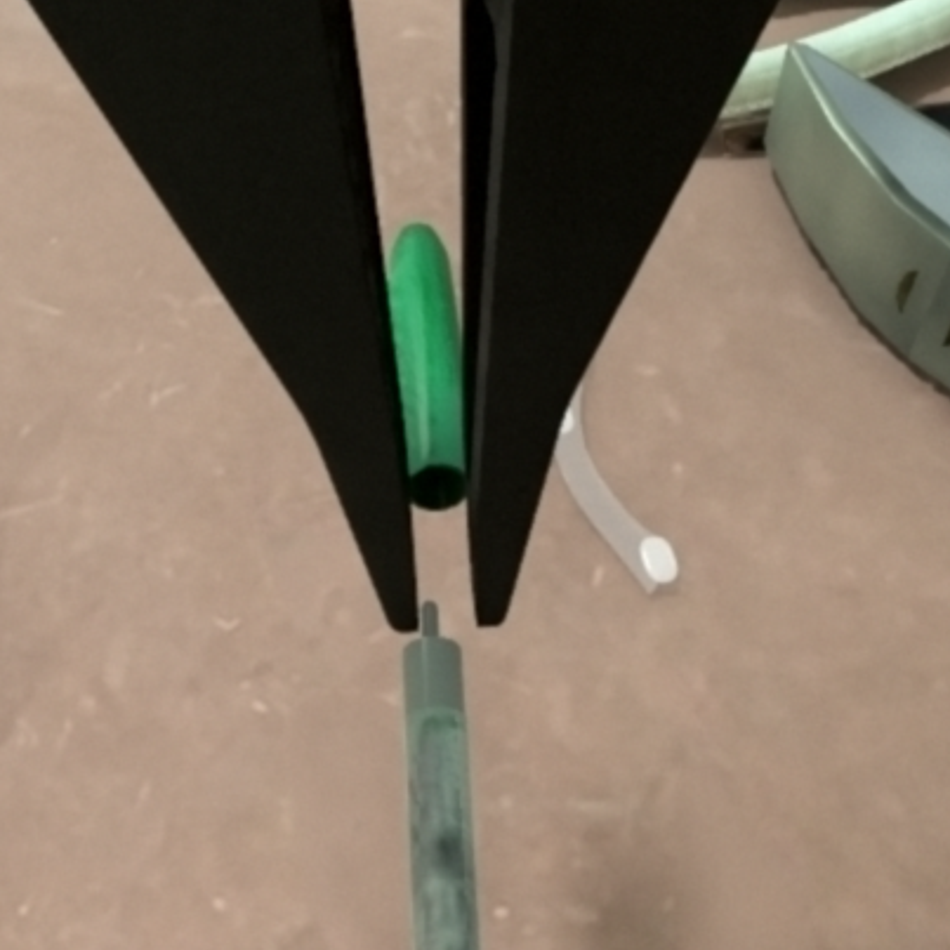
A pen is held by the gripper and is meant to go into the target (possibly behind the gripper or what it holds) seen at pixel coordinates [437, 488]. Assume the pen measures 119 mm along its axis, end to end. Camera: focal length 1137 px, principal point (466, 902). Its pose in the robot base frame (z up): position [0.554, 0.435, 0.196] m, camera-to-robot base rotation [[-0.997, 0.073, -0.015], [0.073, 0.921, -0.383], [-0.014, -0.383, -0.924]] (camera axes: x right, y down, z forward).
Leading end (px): (429, 601)
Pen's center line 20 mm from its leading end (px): (436, 748)
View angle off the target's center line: 47 degrees
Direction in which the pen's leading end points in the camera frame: [-0.05, -0.95, 0.32]
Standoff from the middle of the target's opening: 18.3 mm
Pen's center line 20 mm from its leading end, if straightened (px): (439, 742)
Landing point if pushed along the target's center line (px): (420, 485)
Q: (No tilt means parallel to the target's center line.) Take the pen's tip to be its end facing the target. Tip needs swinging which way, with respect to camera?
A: Away from the camera.
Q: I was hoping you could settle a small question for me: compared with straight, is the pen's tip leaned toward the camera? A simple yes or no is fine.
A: Yes
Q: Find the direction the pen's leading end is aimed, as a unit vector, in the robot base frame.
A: [-0.02, -1.00, 0.07]
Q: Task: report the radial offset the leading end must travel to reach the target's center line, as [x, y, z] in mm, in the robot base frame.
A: [-2.1, 0.0, -0.7]
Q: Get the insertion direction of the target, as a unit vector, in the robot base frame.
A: [0.00, -1.00, 0.00]
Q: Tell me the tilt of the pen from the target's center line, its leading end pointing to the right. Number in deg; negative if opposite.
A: 1
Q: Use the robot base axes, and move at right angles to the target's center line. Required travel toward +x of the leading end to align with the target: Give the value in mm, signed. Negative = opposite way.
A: -2.1
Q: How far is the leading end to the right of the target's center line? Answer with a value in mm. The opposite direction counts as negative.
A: -2.1
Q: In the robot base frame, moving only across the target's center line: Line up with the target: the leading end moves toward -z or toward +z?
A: -z
